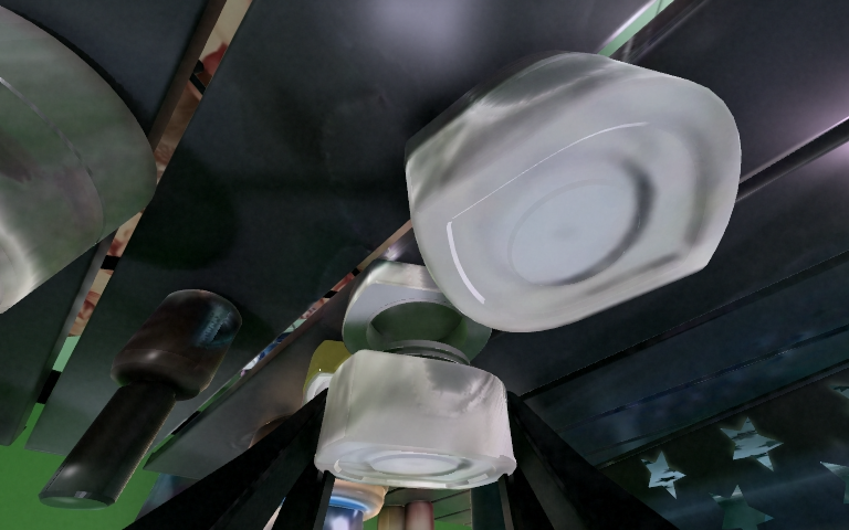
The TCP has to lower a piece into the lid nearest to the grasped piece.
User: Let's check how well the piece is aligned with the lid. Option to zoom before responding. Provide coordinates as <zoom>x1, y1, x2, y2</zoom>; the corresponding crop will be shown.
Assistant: <zoom>280, 210, 560, 490</zoom>
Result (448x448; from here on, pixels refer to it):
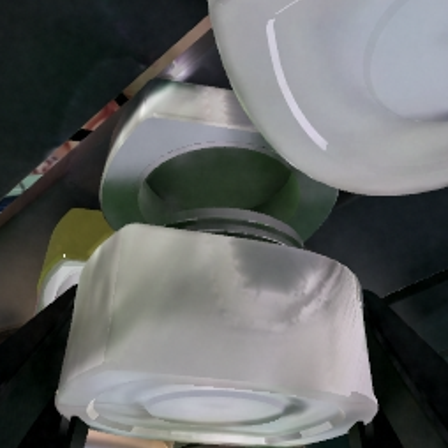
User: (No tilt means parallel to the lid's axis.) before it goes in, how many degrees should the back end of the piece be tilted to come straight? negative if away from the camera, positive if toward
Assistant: +5°
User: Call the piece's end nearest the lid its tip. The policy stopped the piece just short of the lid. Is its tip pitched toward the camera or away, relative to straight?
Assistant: Its tip is pitched toward the camera.
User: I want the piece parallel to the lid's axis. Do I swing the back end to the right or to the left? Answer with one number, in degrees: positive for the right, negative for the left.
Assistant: 4
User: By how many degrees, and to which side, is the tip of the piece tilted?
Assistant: 4° to the right
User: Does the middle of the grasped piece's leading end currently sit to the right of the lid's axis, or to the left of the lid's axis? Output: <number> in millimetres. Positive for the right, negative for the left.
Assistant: 0
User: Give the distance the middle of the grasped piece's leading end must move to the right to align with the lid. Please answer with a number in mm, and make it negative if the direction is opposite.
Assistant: 0
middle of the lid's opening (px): [219, 203]
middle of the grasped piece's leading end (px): [220, 251]
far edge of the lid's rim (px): [221, 248]
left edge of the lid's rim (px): [138, 207]
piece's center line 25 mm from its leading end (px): [215, 385]
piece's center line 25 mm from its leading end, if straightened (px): [225, 381]
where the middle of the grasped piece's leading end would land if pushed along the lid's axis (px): [218, 203]
